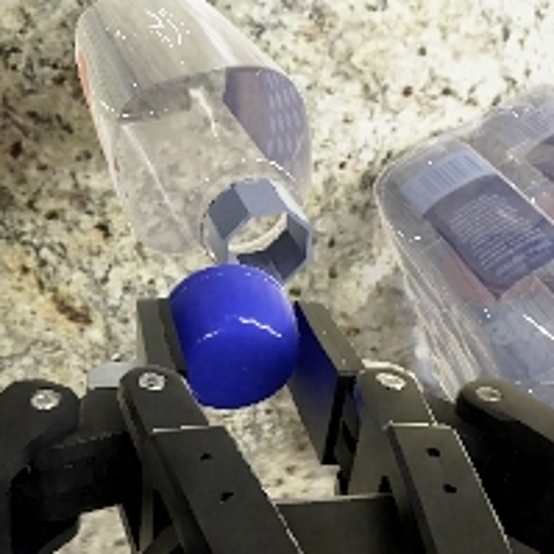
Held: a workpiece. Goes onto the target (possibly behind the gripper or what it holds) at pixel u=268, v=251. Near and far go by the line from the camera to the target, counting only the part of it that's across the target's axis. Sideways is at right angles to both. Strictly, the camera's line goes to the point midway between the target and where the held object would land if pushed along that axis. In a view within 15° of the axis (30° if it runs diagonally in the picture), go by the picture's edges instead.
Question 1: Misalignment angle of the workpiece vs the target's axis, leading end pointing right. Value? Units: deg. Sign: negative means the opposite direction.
7

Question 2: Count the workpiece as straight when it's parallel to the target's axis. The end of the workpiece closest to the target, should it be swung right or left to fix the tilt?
It should be swung left.
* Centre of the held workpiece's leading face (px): [223, 312]
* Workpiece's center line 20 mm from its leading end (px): [236, 370]
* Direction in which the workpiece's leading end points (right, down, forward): [-0.04, -0.67, 0.74]
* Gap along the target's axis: 17.9 mm
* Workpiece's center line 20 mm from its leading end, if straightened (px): [246, 366]
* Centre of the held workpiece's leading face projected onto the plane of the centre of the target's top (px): [205, 271]
